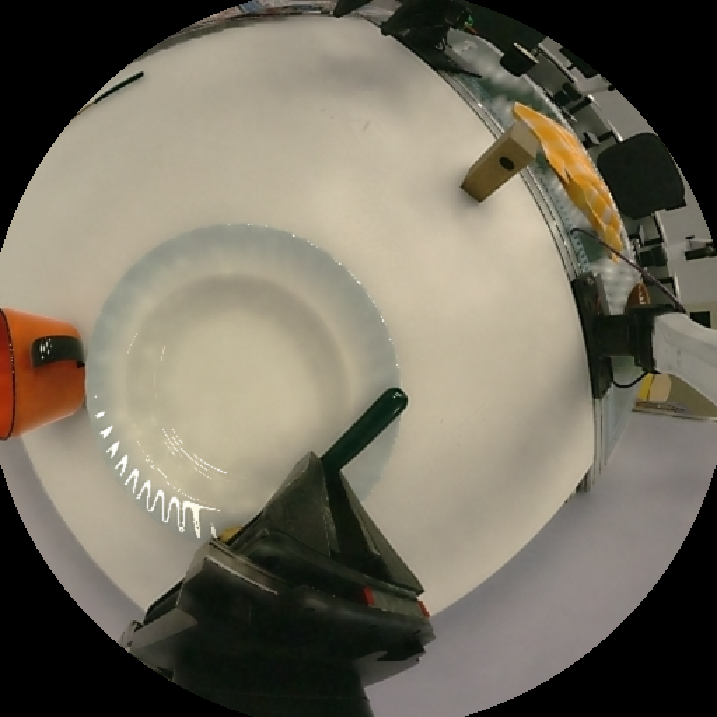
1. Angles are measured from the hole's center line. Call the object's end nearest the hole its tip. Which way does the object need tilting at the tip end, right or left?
Left
